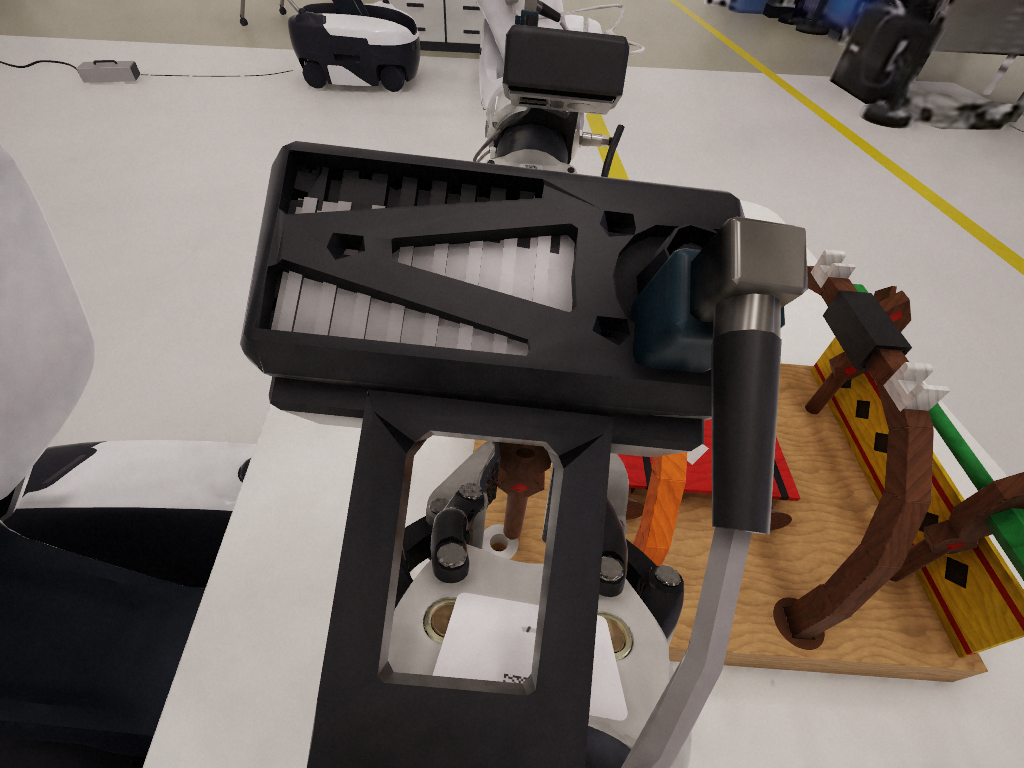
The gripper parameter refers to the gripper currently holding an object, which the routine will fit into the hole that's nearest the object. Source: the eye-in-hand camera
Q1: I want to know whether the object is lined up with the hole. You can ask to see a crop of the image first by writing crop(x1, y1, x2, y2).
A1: crop(450, 490, 550, 590)
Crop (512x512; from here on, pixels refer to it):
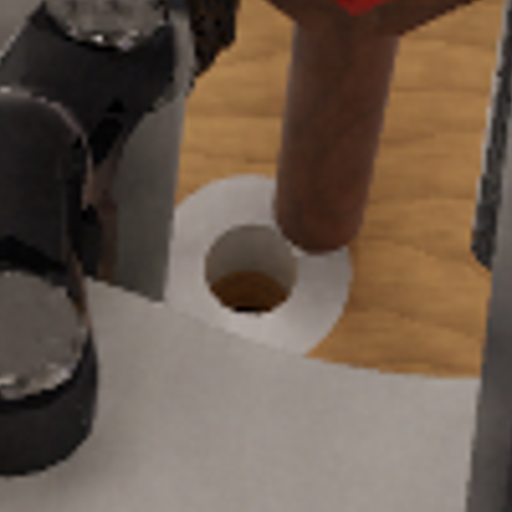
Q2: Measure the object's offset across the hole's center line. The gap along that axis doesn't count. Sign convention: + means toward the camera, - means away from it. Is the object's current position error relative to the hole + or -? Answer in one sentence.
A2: The error is -.
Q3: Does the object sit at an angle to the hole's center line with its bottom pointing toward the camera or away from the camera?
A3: away
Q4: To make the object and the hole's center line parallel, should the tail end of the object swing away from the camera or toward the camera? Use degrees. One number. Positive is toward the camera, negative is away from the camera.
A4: -5
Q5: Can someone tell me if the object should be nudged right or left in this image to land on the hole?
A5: It should be nudged left.
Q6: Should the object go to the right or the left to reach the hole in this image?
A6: The left
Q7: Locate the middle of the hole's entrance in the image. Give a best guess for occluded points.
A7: (251, 269)
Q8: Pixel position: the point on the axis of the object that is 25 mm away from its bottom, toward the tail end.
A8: (330, 138)
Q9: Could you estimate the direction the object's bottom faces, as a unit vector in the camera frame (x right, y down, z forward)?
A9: [-0.06, 0.61, 0.79]
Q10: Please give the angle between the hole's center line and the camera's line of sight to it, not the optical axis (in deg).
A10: 24
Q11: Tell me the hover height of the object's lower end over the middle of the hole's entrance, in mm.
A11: 5.7
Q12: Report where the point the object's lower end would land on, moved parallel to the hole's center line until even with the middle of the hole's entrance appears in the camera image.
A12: (314, 240)
